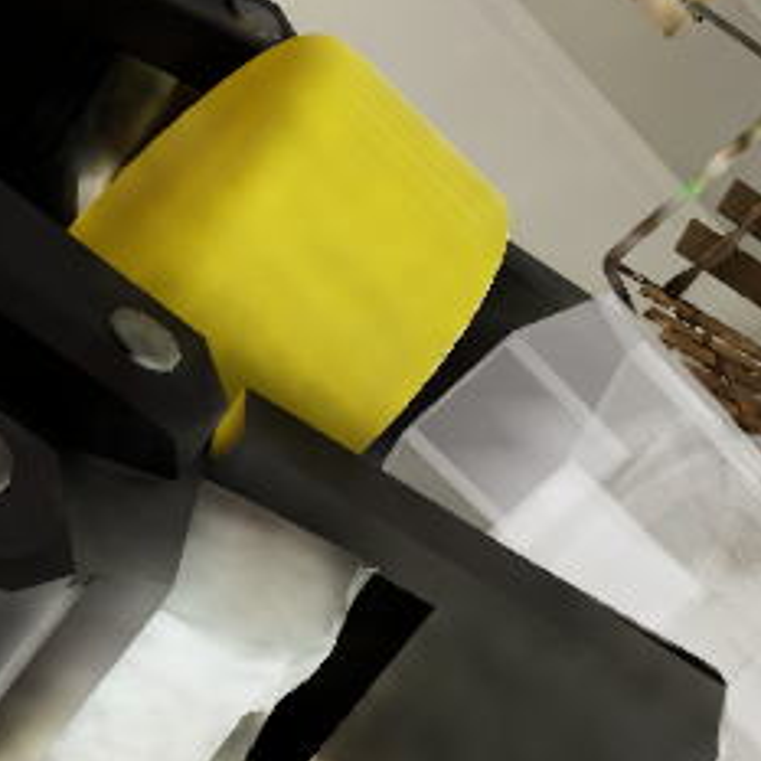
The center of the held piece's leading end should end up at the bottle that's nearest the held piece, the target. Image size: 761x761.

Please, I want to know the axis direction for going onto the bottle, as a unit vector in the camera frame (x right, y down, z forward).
[0.65, 0.66, 0.37]

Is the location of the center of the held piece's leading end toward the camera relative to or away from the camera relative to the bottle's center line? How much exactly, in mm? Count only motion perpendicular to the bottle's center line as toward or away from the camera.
1 mm away

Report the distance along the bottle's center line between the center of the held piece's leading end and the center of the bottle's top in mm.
11 mm

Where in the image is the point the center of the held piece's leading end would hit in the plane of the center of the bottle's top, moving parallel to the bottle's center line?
(432, 486)

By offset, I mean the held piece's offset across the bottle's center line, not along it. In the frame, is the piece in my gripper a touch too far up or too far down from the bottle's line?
down

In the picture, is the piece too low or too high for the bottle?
It's too low in the picture.

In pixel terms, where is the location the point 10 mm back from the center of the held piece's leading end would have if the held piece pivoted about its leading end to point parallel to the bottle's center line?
(217, 277)

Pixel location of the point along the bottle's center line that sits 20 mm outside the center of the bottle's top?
(280, 245)

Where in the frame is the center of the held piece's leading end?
(322, 378)

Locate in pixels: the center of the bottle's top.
(481, 445)

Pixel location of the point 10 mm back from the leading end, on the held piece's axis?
(216, 278)
